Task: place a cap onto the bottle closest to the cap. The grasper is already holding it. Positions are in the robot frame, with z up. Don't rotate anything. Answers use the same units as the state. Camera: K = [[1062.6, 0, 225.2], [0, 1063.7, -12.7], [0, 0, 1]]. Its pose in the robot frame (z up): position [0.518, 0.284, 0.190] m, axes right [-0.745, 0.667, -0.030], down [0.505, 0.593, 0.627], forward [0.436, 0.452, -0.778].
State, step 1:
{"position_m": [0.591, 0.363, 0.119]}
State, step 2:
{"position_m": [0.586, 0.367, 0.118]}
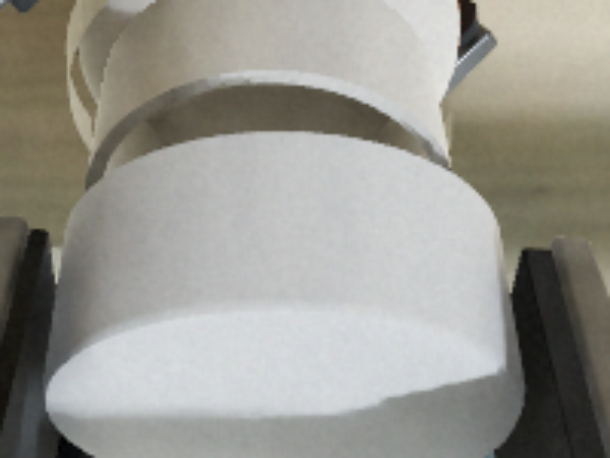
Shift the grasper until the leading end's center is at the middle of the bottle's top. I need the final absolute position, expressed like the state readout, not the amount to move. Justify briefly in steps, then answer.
Now at [0.586, 0.367, 0.118]
Move by [0.001, -0.002, -0.007]
x: 0.586 + 0.001 = 0.587
y: 0.367 - 0.002 = 0.365
z: 0.118 - 0.007 = 0.111
Answer: [0.587, 0.365, 0.111]
